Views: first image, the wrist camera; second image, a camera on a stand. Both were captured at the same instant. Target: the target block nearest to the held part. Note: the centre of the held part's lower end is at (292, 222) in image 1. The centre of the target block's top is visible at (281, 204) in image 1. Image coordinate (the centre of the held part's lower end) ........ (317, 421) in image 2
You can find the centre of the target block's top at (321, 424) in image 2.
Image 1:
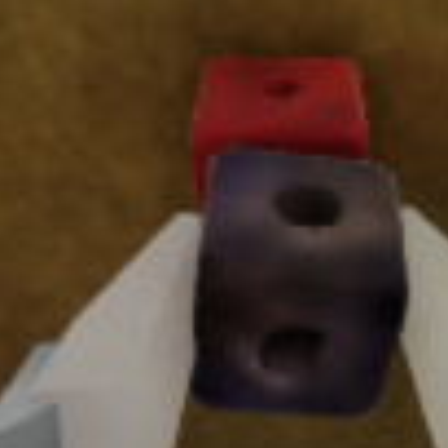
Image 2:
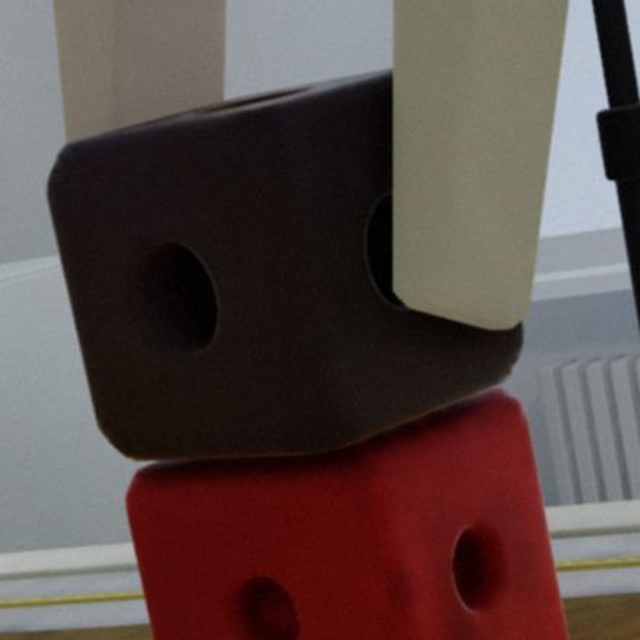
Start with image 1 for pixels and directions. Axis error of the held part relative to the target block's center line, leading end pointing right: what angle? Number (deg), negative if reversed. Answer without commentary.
-0.2
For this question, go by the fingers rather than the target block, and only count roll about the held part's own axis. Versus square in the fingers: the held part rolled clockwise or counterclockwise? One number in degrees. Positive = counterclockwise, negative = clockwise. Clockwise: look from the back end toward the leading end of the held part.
-8.7
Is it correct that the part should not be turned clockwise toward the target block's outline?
Yes
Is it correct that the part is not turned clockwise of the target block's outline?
No
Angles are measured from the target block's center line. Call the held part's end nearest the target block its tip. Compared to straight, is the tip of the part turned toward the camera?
Yes
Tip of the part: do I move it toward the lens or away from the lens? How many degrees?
Away from the lens, 2.2°
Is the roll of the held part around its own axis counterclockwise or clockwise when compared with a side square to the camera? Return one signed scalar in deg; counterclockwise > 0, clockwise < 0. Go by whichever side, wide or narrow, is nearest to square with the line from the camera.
-8.9
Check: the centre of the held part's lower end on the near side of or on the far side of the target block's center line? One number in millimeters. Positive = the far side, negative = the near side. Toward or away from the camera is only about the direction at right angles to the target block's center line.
+3.6
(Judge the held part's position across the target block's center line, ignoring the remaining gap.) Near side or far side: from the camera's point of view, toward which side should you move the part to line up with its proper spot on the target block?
Near side
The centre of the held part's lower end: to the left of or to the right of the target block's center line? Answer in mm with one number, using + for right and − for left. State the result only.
+2.2
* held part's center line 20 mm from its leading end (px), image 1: (294, 292)
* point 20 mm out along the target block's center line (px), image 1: (281, 269)
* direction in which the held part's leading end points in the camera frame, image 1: [-0.06, -0.58, 0.81]
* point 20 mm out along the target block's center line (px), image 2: (287, 241)
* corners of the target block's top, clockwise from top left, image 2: (117, 467), (286, 406), (524, 382), (362, 446)
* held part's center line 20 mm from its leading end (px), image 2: (280, 236)
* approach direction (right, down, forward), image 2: [0.20, 0.97, 0.17]
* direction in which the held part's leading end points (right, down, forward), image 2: [0.22, 0.96, 0.20]
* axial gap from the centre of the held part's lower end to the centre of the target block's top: 1.0 mm
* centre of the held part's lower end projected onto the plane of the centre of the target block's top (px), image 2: (319, 430)
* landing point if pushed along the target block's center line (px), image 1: (292, 219)
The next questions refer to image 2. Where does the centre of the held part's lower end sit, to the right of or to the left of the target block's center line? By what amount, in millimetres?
left, 0.3 mm
